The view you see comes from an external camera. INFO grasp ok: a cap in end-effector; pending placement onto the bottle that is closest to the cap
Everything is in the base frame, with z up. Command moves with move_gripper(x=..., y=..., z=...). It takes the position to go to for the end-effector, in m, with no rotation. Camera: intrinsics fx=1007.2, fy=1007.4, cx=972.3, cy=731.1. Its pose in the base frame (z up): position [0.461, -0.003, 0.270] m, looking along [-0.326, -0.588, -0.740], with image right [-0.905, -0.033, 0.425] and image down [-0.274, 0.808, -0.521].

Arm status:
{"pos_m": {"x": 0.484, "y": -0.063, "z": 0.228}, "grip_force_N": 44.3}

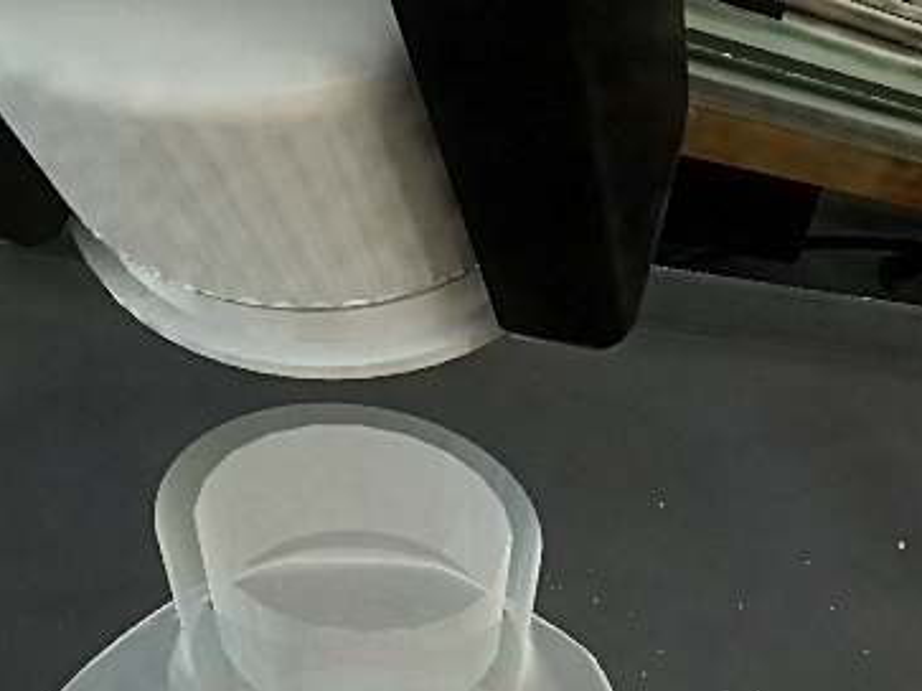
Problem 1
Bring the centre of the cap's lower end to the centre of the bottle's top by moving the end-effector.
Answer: move_gripper(x=0.484, y=-0.063, z=0.199)
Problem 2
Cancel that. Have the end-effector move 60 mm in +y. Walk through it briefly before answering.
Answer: Now at {"x": 0.484, "y": -0.063, "z": 0.228}
Move by {"x": 0.000, "y": 0.060, "z": 0.000}
x: 0.484 + 0.000 = 0.484
y: -0.063 + 0.060 = -0.003
z: 0.228 + 0.000 = 0.228
So: move_gripper(x=0.484, y=-0.003, z=0.228)
